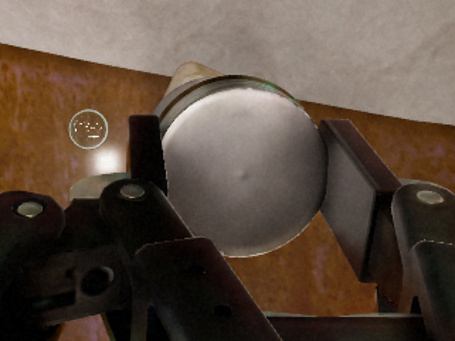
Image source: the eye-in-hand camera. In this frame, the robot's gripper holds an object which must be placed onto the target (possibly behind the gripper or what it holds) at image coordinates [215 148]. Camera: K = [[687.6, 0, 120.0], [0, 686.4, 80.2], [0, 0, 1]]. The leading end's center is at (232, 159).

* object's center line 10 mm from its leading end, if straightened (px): (233, 161)
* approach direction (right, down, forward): [0.12, 0.06, 0.99]
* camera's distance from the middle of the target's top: 19.5 cm
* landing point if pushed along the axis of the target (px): (229, 156)
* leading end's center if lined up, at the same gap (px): (216, 150)
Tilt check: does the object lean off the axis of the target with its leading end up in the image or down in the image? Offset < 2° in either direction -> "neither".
up
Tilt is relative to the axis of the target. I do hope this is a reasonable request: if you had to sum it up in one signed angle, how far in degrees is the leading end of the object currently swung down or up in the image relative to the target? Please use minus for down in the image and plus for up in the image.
+13°
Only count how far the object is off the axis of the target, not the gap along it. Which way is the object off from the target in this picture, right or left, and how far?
Right, 4.0 mm
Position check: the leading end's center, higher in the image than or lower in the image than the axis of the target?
lower
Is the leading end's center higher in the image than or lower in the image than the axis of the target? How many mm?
lower, 2.2 mm
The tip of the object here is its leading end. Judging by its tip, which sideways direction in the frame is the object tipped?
Left
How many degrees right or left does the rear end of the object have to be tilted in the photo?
8° left.
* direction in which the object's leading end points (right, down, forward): [-0.02, -0.17, 0.99]
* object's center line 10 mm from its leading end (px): (239, 171)
